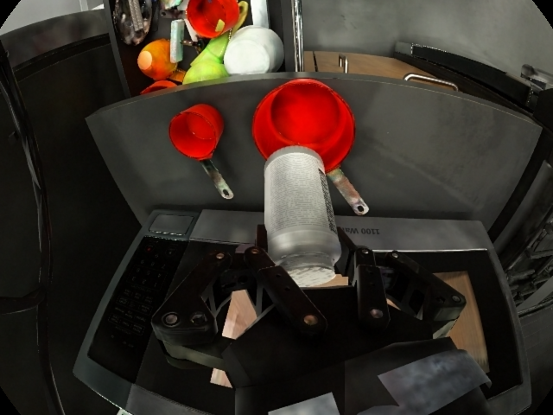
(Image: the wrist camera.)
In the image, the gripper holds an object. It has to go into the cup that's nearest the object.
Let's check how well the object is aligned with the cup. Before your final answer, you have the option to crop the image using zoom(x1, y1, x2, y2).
zoom(150, 60, 450, 360)
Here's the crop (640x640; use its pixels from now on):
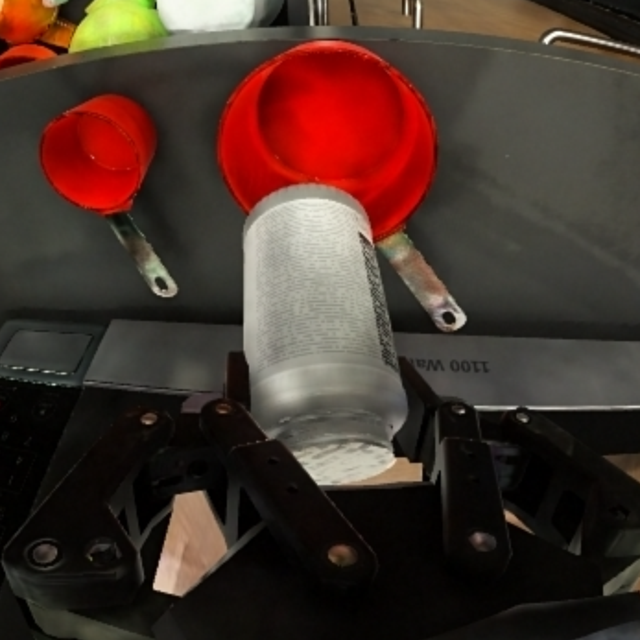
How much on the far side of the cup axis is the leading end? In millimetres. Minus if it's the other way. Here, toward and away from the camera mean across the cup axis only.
27
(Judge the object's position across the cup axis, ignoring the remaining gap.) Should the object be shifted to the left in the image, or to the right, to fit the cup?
It should be shifted to the right.
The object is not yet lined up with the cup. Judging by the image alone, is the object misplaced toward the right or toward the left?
Toward the left
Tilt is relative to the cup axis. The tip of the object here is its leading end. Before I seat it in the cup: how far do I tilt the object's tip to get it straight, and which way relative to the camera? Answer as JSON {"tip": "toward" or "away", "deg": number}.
{"tip": "away", "deg": 10}
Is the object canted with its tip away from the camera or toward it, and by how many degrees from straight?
Tip toward the camera, 10°
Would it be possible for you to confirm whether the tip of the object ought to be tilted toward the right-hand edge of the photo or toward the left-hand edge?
It ought to be tilted toward the right-hand edge.
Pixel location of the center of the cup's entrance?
(327, 157)
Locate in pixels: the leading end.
(306, 227)
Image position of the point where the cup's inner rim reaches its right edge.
(433, 172)
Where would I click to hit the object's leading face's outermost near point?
(312, 180)
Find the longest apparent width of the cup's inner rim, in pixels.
212
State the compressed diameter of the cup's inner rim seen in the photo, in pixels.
192
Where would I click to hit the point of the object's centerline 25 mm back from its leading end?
(311, 272)
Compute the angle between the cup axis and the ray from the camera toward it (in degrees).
25
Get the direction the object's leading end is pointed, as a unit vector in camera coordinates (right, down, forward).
[-0.03, -0.81, 0.59]
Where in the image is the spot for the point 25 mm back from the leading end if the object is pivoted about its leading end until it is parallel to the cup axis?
(301, 264)
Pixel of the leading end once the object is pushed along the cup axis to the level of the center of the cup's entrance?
(308, 211)
